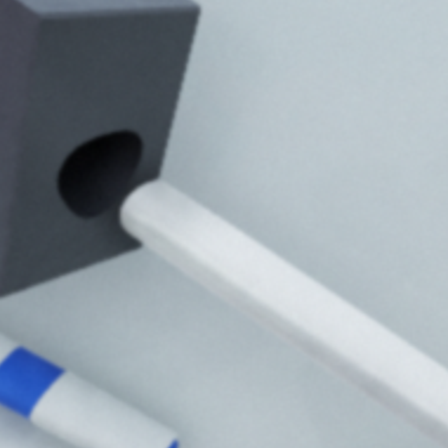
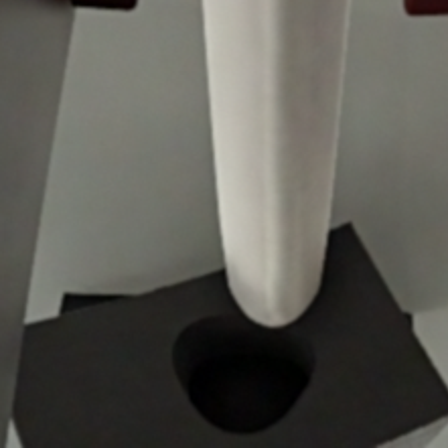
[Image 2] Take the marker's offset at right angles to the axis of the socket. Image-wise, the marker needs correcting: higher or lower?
Lower
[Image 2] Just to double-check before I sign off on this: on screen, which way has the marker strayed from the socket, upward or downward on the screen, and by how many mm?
Upward, 12.3 mm
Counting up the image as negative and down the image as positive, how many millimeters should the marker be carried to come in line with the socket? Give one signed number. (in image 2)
+12.3 mm
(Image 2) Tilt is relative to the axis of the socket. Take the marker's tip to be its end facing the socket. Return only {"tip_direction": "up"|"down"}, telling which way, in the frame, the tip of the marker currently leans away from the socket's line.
{"tip_direction": "down"}
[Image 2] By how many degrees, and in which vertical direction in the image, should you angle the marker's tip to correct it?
9.0° up
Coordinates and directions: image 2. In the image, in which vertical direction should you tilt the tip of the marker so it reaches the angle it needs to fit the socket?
Up
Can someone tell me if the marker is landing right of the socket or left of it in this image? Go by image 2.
It's landing right of it.
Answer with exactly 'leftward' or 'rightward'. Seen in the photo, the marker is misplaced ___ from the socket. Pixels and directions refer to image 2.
rightward
